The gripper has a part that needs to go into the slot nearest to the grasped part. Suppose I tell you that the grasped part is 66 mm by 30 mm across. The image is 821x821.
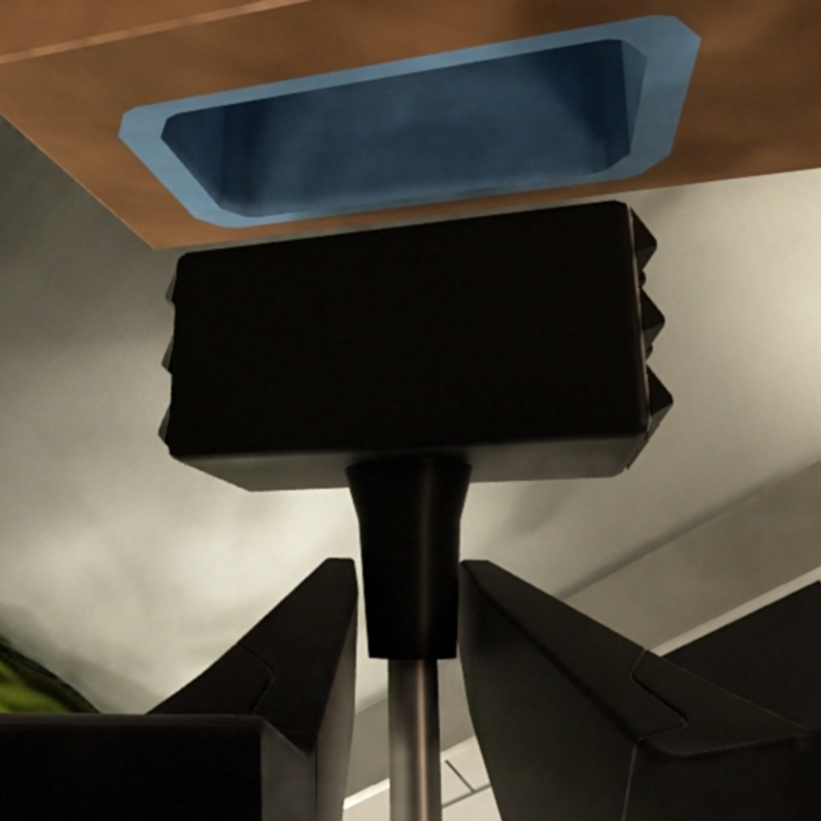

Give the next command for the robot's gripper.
Move the part 0.6 mm left and 1.7 mm to the near side. Then push it straight in.
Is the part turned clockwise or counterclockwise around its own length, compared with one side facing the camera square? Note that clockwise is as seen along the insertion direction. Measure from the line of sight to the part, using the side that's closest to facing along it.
Counterclockwise
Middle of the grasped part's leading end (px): (403, 270)
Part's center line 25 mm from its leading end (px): (407, 435)
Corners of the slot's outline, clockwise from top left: (144, 118), (652, 31), (627, 169), (230, 220)
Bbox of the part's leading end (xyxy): [168, 190, 637, 324]
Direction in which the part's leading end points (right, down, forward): [0.00, -0.97, 0.22]
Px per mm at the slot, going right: 6.7
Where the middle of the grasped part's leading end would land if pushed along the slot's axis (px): (402, 151)
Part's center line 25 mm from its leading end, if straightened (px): (405, 436)
